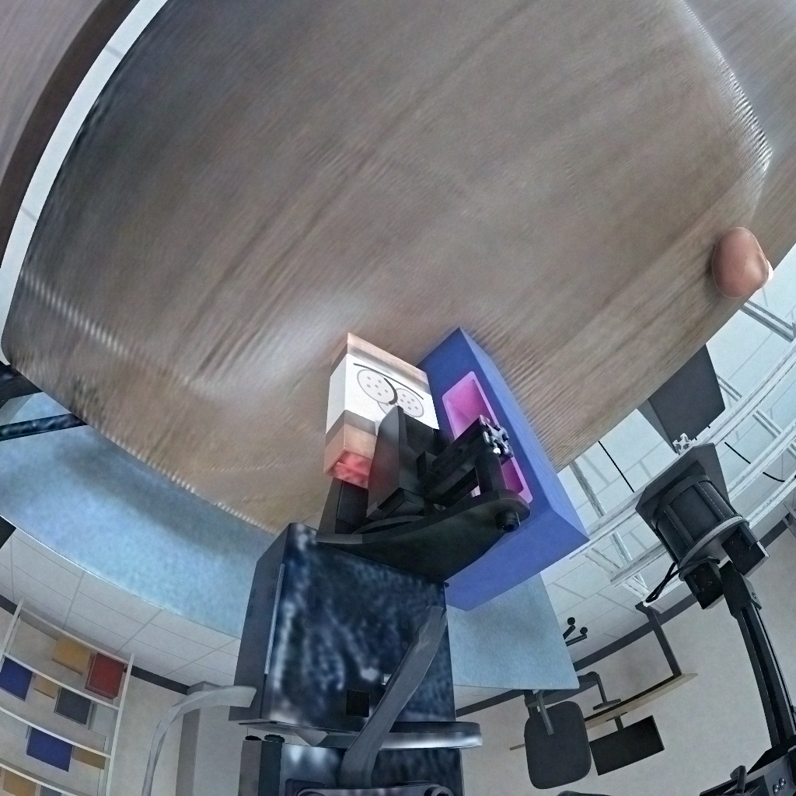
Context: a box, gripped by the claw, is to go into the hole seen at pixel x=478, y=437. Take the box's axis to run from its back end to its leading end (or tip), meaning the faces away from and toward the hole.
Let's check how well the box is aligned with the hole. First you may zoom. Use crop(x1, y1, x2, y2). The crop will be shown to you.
crop(310, 320, 630, 640)
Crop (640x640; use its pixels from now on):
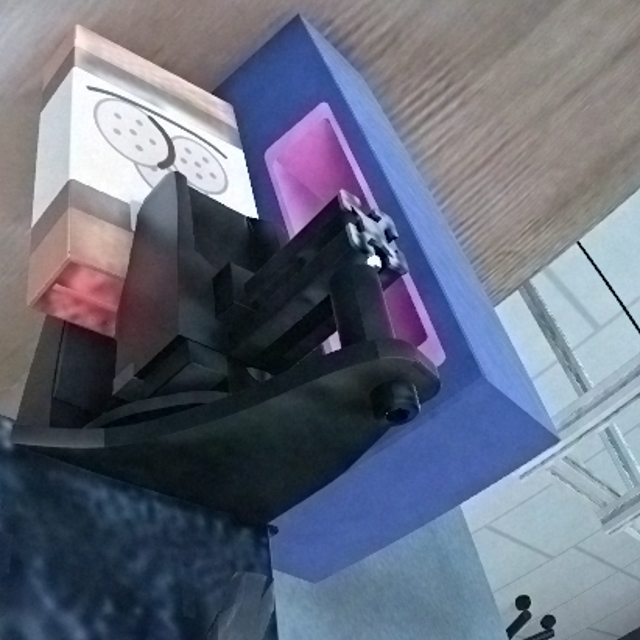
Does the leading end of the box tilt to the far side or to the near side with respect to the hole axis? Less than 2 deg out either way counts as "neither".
neither
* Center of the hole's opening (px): (337, 235)
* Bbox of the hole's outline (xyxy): [271, 115, 429, 396]
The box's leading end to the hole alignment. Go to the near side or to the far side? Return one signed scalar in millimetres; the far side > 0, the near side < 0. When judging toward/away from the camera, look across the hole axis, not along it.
-12.3
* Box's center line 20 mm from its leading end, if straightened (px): (172, 177)
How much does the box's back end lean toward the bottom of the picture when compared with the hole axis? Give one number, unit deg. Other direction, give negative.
11
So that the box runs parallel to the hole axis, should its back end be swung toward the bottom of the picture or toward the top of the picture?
Up
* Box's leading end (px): (235, 224)
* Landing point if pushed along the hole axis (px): (278, 257)
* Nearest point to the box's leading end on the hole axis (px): (294, 200)
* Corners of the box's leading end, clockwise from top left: (233, 102), (286, 339), (236, 381), (197, 143)
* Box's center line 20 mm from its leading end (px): (161, 191)
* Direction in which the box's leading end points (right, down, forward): [0.82, 0.39, 0.42]
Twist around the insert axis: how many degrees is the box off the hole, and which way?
5°, clockwise
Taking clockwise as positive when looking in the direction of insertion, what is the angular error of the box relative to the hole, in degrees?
5°
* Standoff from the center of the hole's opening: 15.2 mm
